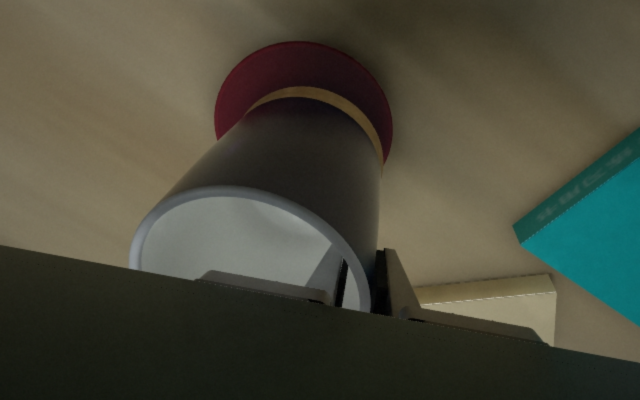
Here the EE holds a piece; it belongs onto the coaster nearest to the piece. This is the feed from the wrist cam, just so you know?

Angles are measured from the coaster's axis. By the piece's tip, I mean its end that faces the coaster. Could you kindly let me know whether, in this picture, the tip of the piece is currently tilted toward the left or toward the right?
The tip is tilted toward the right.
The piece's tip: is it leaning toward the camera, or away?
away
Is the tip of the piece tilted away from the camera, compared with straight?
Yes
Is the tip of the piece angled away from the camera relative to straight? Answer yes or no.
yes
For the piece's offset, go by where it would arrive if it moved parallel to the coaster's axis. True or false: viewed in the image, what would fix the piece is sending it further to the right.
False
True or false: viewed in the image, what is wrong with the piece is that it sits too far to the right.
True
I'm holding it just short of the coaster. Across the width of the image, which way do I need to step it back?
To the left.
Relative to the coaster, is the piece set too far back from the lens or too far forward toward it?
Too far back from the lens, 11 mm.
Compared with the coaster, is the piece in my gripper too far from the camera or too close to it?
It's too far from the camera.
